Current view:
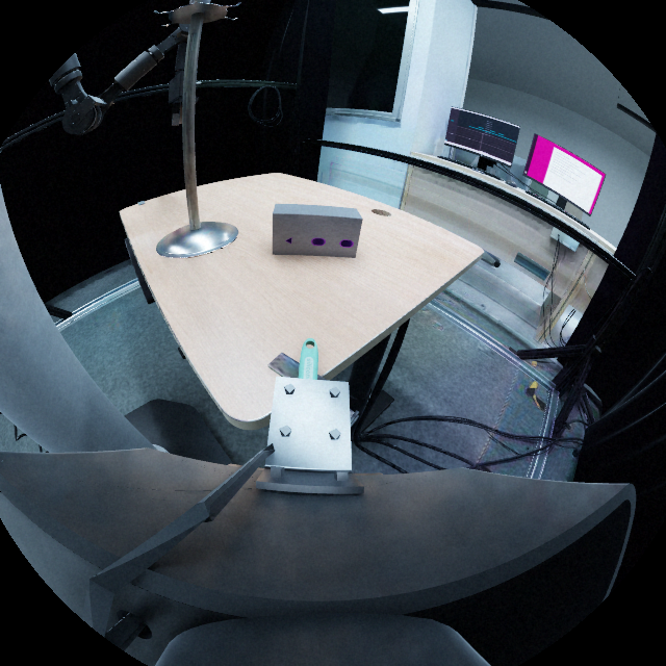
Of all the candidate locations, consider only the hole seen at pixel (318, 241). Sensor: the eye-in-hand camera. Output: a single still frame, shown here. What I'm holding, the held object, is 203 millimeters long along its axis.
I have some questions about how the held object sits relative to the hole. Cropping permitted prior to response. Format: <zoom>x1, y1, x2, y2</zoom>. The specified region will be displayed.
<zoom>220, 230, 430, 440</zoom>
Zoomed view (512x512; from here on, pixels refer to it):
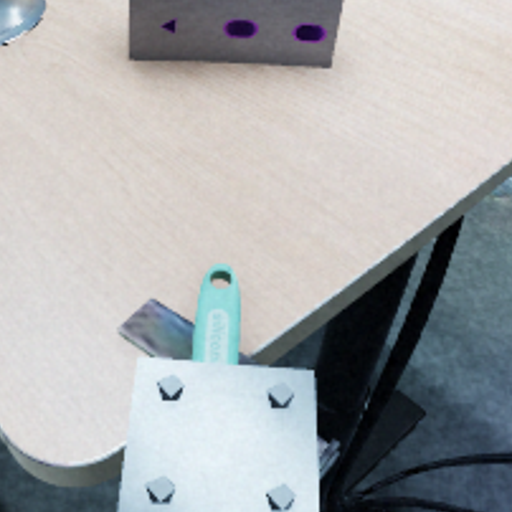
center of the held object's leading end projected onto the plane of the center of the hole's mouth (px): [206, 36]
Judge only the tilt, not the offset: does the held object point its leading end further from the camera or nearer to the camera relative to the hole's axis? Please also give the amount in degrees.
8 degrees nearer
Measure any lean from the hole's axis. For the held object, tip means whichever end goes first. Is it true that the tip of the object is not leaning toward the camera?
No
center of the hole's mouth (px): [240, 28]
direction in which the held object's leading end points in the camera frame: [0.01, -0.79, 0.61]
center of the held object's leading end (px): [221, 265]
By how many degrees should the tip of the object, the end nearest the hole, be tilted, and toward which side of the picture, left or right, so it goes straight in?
7° to the left
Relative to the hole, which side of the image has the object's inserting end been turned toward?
Right
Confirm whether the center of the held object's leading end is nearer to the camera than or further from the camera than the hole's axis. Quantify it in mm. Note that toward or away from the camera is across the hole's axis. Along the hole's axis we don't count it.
2 mm further
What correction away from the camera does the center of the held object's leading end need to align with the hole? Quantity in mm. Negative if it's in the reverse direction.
-2
